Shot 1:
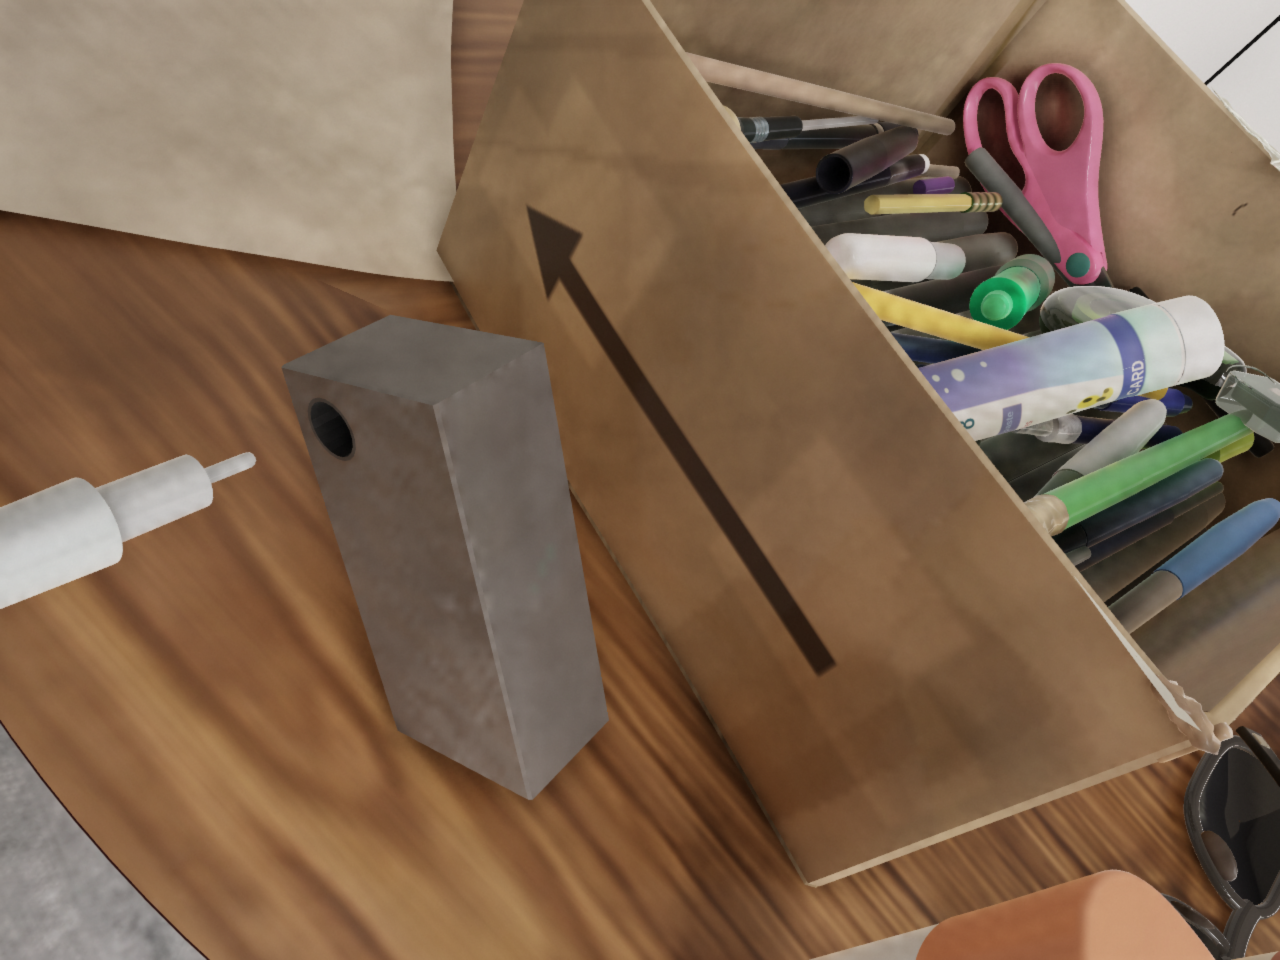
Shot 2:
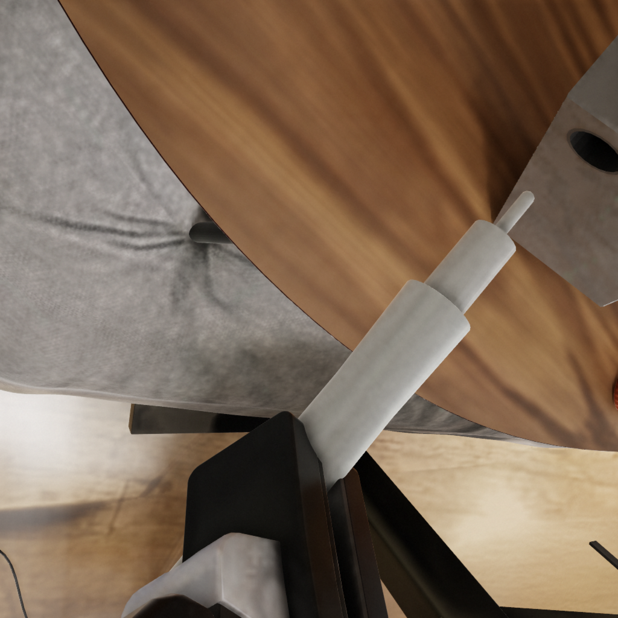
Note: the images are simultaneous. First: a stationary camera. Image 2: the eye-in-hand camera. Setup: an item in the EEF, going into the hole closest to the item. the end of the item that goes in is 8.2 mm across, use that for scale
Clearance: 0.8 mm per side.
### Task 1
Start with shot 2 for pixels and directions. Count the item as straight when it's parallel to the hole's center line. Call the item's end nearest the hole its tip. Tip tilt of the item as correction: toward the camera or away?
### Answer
As correction, the tip should be tilted 7° toward the camera.
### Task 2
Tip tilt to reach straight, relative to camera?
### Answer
7° toward the camera.
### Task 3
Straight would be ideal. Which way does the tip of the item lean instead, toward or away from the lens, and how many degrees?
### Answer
Away from the lens, 7°
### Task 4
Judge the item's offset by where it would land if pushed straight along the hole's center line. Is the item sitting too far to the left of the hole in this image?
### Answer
Yes
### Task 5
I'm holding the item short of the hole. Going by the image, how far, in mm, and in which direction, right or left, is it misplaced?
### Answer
4 mm, left
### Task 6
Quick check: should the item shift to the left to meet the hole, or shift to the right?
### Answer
It should shift to the right.
